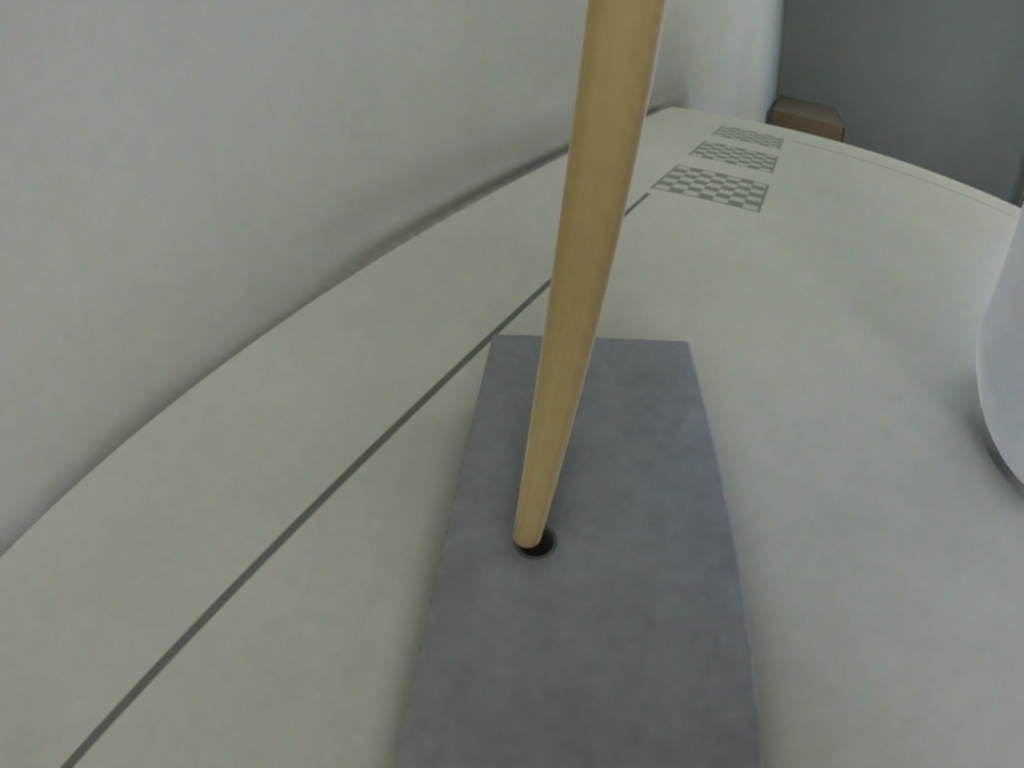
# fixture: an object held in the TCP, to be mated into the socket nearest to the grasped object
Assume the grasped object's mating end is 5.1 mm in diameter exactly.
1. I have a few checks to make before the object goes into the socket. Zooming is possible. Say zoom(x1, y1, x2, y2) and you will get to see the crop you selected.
zoom(440, 440, 610, 610)
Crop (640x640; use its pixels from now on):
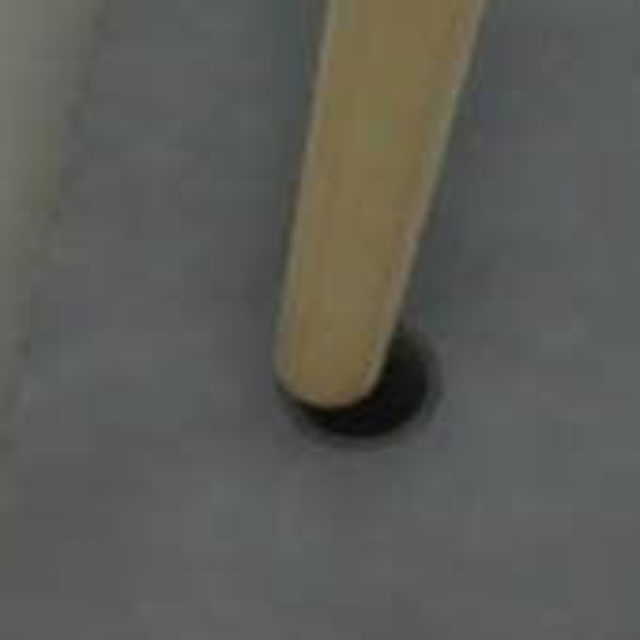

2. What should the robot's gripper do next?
Swing the object's rear end 6° left and 8° away from the camera, pivoting on its leading end. Move the object 1.6 mm right. Then push it straight in.
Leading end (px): (327, 364)
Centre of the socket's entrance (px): (360, 381)
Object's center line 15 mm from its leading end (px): (360, 212)
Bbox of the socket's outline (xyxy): [291, 325, 428, 438]
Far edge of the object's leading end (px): (326, 317)
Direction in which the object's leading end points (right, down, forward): [-0.07, 0.66, 0.74]
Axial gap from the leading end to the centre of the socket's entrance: 2.1 mm
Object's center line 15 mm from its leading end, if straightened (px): (319, 168)
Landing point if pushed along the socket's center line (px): (327, 388)
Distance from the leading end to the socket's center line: 1.6 mm
